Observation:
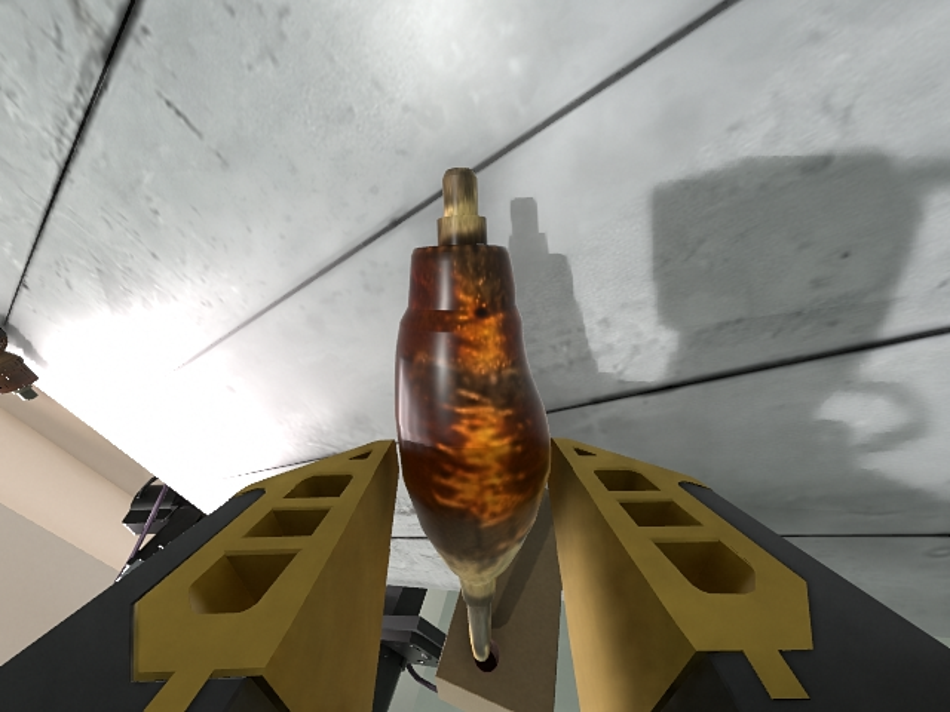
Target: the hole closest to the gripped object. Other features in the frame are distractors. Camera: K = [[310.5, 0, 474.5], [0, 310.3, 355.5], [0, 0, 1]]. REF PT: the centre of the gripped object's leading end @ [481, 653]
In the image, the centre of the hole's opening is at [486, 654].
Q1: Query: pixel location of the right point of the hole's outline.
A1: [499, 654]
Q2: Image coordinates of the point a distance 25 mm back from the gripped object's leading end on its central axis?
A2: [478, 600]
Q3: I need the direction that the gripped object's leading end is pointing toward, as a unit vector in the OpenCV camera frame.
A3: [0.05, 0.96, 0.28]
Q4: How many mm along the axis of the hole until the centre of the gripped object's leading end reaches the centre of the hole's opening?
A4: Can't tell exactly when looking along the axis: roughly 0 to 12 mm. A look from the side would help.
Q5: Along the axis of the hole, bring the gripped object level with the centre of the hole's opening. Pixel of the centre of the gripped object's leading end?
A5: [481, 655]
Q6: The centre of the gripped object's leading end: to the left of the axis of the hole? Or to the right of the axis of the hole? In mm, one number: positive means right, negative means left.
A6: -2.0
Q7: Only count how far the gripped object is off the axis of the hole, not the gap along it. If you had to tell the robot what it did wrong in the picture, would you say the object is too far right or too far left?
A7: I'd say it's too far left.
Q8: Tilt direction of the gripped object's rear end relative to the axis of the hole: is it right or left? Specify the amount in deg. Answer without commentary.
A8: left, 4 deg
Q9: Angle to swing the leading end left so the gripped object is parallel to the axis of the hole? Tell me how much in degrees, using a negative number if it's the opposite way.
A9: 4
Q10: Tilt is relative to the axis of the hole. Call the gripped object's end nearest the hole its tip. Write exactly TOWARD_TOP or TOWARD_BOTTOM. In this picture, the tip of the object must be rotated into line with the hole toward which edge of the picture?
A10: TOWARD_TOP
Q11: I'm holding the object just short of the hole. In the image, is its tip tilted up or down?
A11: Down
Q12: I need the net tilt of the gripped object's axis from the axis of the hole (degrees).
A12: 19 deg
